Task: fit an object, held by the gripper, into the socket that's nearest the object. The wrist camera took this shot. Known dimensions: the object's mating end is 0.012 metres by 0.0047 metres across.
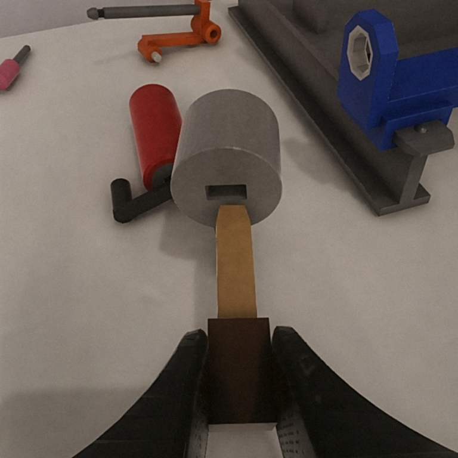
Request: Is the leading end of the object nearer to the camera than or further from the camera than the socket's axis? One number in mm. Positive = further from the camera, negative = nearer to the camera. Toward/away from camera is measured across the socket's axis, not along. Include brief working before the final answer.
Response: Leading end at x=232, y=206, socket at x=226, y=192
Gap along the axis ≈ 2.2 mm
Pushed straight in, it lands at x=232, y=201
Its miss has a component of 8.9 px further from the camera
Scale that way ≈ 1.99 px/mm
Offset = 8.9 / 1.99 = 4.5 mm
Answer: 4.5

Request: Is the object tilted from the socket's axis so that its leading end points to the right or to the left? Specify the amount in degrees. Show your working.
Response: Leading end at x=232, y=206
50 mm back along its center line: x=238, y=339
If it were straight, that would be at x=225, y=330
The difference has a component of 13.3 px to the right
At about 3.43 px/mm, that's 13.3 / 3.43 = 3.9 mm
Its tail end leans asin(3.9 / 50) = 4° that way, so its leading end points to the left
Answer: 4° left

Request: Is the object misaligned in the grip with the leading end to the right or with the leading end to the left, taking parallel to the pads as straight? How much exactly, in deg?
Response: 1° right

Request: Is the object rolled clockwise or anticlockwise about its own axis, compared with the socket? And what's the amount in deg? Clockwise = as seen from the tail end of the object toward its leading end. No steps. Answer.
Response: 6° clockwise

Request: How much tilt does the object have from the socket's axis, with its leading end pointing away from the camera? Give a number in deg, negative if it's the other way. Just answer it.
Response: -7

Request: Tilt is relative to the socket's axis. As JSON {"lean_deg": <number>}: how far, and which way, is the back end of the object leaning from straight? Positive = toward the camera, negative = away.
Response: {"lean_deg": -7}

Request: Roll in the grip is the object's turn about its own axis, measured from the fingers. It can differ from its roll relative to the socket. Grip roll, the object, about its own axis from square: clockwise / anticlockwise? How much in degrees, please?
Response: 3° clockwise

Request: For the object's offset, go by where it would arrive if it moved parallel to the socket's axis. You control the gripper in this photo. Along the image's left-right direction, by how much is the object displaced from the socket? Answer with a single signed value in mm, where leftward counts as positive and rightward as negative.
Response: -2.5 mm
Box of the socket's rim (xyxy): [204, 184, 247, 200]
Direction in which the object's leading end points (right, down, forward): [-0.03, -0.83, 0.56]
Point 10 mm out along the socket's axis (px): x=224, y=212
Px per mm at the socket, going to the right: 2.8
